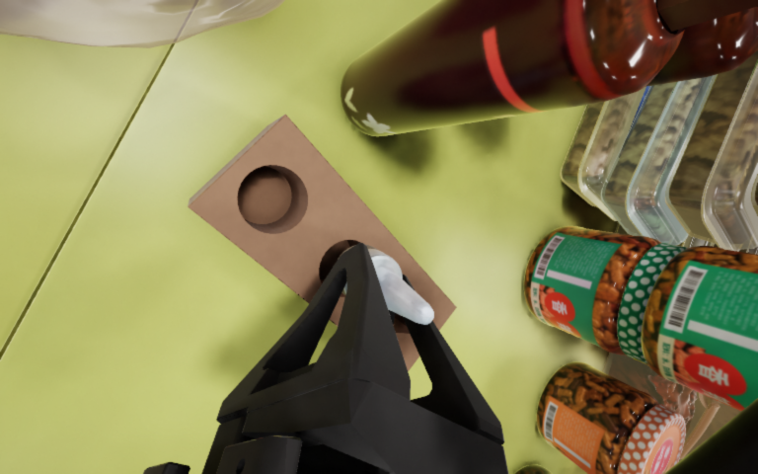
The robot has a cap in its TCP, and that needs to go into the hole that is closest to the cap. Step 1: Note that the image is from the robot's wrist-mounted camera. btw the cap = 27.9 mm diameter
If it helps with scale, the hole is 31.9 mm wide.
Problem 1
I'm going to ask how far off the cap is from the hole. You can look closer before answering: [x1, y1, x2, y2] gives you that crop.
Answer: [280, 190, 450, 360]
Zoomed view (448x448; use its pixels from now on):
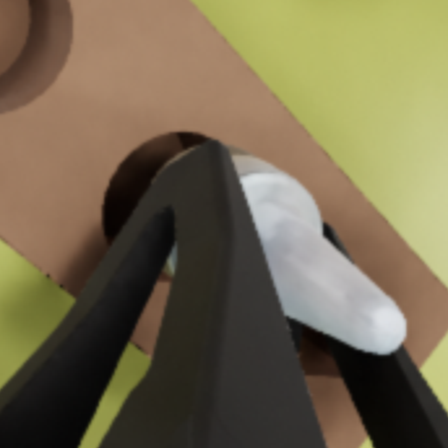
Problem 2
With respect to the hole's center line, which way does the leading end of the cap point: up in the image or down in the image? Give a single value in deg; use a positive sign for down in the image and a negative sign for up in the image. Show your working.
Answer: Leading end at (207, 212)
50 mm back along its center line: (354, 311)
If it were straight, that would be at (355, 302)
The difference has a component of 8.6 px down in the image
At about 6.47 px/mm, that's 8.6 / 6.47 = 1.3 mm
Its rear end leans asin(1.3 / 50) = 1° that way, so its leading end points up in the image
So: -1
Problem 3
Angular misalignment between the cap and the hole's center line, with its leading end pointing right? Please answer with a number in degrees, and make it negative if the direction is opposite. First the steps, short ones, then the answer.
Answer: Leading end at (207, 212)
50 mm back along its center line: (354, 311)
If it were straight, that would be at (355, 302)
The difference has a component of 1.4 px left
At about 5.89 px/mm, that's 1.4 / 5.89 = 0.2 mm
Its rear end leans asin(0.2 / 50) = 0° that way
So: 0
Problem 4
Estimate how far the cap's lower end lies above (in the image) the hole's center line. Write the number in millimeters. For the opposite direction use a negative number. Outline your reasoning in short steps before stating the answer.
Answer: Leading end at (207, 212), hole at (177, 207)
Gap along the axis ≈ 11.7 mm
Pushed straight in, it lands at (183, 197)
Its miss has a component of 9.4 px up in the image
Scale that way ≈ 4.66 px/mm
Offset = 9.4 / 4.66 = 2.0 mm
So: 2.0
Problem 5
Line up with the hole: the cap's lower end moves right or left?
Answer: Left
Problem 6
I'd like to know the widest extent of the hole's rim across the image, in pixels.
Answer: 156 px
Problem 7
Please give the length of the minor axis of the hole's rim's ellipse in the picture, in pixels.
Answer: 136 px
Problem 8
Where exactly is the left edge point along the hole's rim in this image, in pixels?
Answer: (101, 218)
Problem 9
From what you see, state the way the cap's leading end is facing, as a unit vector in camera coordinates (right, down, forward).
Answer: [-0.47, -0.20, 0.86]
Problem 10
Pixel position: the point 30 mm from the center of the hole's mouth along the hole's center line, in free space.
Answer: (244, 251)
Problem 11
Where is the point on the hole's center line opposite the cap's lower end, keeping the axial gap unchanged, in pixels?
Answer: (201, 223)
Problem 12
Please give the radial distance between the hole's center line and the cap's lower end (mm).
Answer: 2.5 mm
